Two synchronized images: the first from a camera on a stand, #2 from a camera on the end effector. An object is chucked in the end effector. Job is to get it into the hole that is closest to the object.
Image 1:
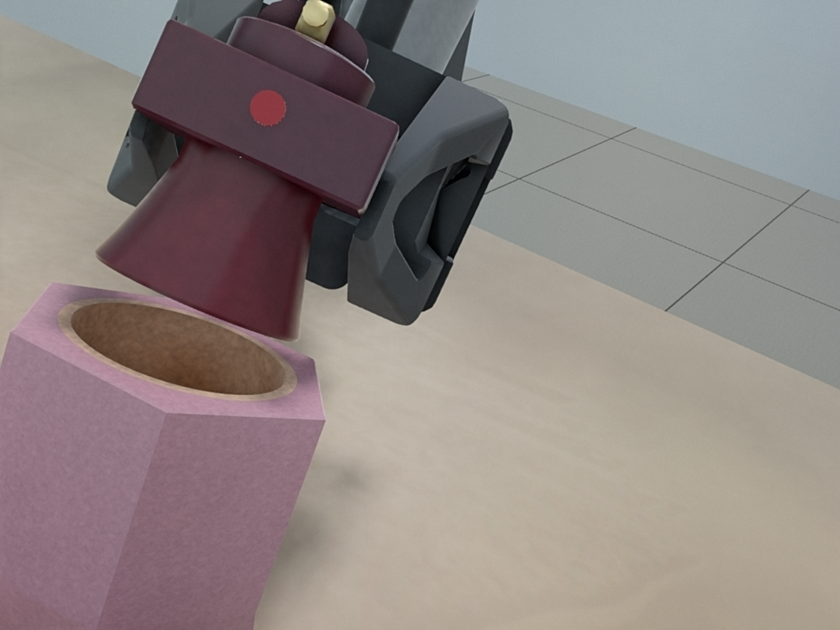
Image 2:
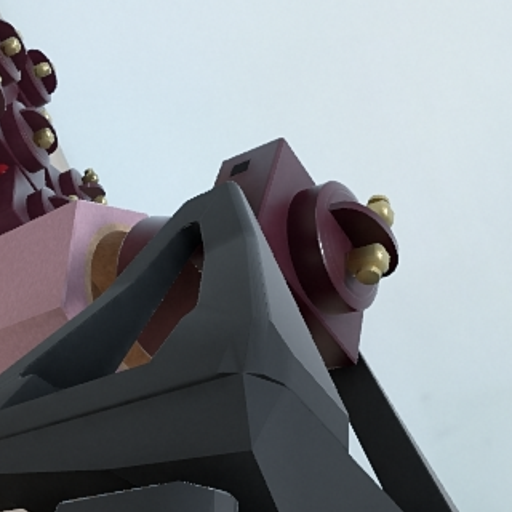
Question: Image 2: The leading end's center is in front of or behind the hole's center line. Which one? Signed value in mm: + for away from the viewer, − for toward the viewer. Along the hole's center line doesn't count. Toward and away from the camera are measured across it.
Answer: -0.1
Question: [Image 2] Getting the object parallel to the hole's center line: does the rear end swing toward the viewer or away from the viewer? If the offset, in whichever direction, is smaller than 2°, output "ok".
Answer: away
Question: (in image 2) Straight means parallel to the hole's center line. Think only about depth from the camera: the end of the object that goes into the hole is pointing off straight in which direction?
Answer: Away from the camera
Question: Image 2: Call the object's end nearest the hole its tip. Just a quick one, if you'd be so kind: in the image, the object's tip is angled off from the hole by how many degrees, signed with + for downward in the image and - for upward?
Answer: -3°
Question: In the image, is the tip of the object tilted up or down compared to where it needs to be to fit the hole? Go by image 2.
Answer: up
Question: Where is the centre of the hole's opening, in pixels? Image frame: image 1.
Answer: x=182, y=346
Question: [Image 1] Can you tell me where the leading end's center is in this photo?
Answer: x=198, y=297
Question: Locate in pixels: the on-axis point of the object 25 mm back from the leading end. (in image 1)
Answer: x=248, y=185
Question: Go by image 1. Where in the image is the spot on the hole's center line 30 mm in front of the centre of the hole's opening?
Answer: x=226, y=210
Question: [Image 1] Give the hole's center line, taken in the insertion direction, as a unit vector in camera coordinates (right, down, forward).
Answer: [-0.35, 0.91, 0.21]
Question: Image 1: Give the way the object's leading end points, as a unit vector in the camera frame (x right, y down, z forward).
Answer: [-0.41, 0.91, 0.03]
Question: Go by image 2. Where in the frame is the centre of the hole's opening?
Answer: x=141, y=303
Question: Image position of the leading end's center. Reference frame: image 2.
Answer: x=172, y=292
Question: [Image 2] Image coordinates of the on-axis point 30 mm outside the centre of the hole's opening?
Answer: x=231, y=272
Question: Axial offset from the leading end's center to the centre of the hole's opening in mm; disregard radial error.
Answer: 11.0 mm
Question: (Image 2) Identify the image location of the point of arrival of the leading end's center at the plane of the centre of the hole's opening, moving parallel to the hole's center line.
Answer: x=140, y=303
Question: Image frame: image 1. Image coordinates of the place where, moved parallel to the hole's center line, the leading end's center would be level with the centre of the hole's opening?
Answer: x=183, y=346
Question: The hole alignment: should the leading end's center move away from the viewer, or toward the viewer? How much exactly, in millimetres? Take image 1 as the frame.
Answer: 0.1 mm away
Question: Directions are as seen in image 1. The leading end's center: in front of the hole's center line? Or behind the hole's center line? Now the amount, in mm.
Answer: 0.1 mm in front
